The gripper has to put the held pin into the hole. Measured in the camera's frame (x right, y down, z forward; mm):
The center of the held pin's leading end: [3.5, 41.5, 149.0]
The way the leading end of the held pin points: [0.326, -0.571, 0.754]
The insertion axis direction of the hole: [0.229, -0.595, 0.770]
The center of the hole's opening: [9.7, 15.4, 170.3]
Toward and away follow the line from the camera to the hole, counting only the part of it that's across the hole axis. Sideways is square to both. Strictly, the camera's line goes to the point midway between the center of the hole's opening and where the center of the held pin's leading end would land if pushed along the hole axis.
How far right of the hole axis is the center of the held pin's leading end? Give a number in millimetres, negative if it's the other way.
2.7
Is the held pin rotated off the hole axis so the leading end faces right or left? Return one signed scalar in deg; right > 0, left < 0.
6
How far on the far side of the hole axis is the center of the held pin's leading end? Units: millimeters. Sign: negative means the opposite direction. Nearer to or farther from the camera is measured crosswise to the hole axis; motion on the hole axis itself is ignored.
7.3
